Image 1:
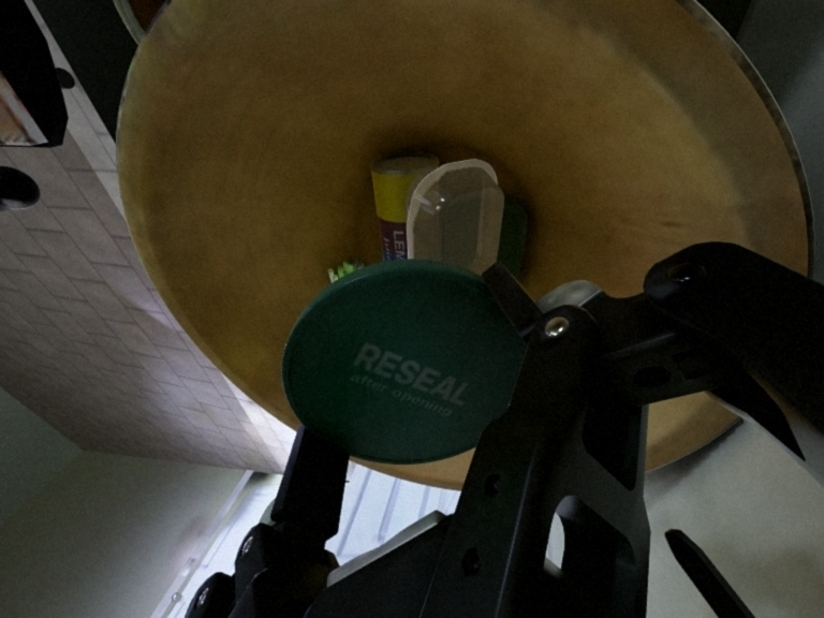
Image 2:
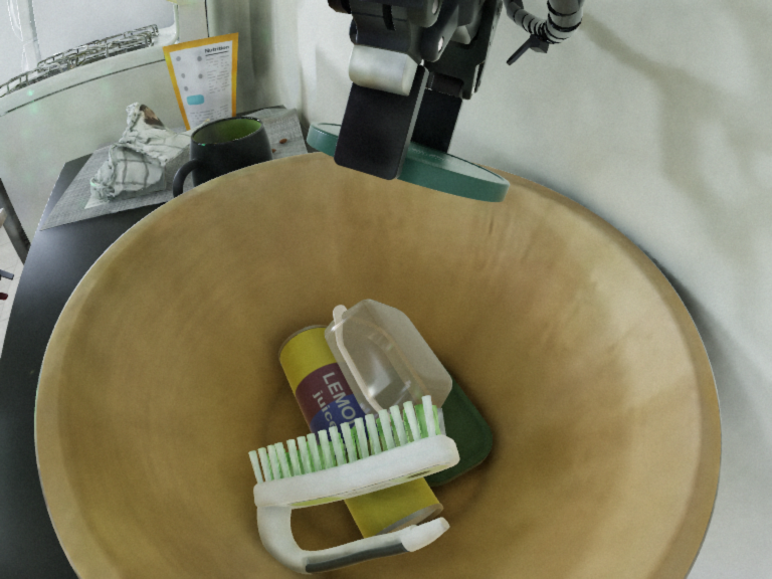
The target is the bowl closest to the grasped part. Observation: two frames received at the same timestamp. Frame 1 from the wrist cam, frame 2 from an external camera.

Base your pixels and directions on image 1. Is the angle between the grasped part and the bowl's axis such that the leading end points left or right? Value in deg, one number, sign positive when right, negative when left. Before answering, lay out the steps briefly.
Leading end at (410, 371)
10 mm back along its center line: (411, 390)
If it were straight, that would be at (402, 393)
The difference has a component of 7.7 px right
At about 2.94 px/mm, that's 7.7 / 2.94 = 2.6 mm
Its back end leans asin(2.6 / 10) = 15° that way, so its leading end points left
=> -15
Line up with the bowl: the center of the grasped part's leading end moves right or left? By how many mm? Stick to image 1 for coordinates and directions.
left, 9.1 mm
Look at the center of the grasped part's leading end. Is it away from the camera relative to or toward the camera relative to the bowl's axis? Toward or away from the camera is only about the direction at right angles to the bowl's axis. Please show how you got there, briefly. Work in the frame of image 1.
Image 1: leading end at (410, 371), bowl at (398, 343)
Image 2: leading end at (407, 164), bowl at (393, 297)
Let g be the gap along the axis, d the offset away from image 1's camera, and s the offset to the right in image 1
s ≈ 9.1 mm
In image 1 it looks 7.5 mm out along the axis: 0.74 g + 0.67 d - 0.02 s = 7.5
In image 2 it looks 56.8 mm out along the axis: 0.71 g - 0.68 d + 0.16 s = 56.8
Solving: g = 43.2 mm, d = -36.3 mm
=> toward
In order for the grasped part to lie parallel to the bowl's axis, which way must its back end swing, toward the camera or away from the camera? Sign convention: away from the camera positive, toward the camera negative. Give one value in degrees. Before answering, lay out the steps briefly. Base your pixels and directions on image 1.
Leading end at (410, 371)
10 mm back along its center line: (411, 390)
If it were straight, that would be at (402, 393)
The difference has a component of 4.3 px toward the camera
At about 1.74 px/mm, that's 4.3 / 1.74 = 2.5 mm
Its back end leans asin(2.5 / 10) = 14° that way, so its leading end points away from the camera
=> +14
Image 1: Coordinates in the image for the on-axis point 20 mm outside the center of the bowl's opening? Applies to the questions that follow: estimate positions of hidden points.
(386, 371)
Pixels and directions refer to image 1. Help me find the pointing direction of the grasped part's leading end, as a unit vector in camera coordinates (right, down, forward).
[-0.06, -0.49, 0.87]
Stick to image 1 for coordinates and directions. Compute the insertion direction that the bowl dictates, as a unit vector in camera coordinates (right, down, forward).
[0.26, -0.61, 0.75]
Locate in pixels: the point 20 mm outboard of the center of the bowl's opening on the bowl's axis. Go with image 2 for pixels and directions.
(396, 260)
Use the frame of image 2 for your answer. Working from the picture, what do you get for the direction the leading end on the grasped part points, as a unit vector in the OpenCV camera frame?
[-0.27, 0.86, 0.43]
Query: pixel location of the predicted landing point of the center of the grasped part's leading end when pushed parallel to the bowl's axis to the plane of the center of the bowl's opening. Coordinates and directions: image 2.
(399, 244)
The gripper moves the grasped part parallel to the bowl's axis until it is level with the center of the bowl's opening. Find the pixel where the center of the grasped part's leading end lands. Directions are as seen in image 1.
(434, 301)
